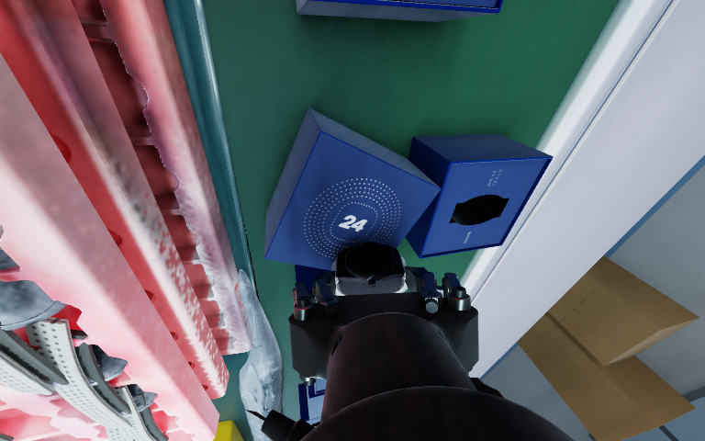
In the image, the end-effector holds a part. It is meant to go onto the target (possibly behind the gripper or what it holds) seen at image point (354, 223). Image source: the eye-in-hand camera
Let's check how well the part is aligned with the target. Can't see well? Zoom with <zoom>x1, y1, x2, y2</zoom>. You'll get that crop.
<zoom>140, 70, 480, 410</zoom>
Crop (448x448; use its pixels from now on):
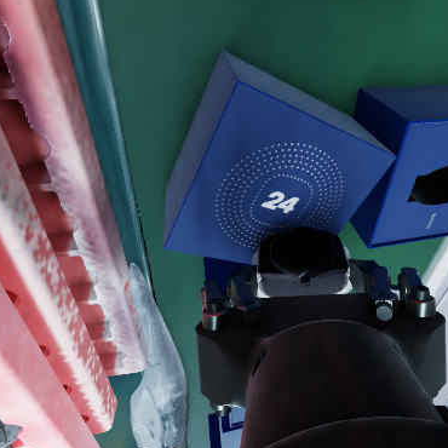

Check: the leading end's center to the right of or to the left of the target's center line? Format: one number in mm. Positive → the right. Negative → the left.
3.6

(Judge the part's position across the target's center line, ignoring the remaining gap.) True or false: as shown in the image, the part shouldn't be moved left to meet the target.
False
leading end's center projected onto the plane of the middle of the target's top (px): (296, 222)
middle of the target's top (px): (281, 202)
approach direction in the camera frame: [-0.26, -0.58, 0.77]
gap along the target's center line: 7.1 mm

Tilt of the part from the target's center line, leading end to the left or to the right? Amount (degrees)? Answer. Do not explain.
12.9° right

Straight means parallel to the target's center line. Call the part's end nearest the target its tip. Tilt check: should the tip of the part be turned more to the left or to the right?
left
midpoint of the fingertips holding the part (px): (301, 264)
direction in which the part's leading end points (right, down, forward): [-0.03, -0.63, 0.78]
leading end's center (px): (299, 228)

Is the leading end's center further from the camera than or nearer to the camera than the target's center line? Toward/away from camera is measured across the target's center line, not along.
further
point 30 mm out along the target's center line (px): (294, 231)
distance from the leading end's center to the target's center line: 24.1 mm
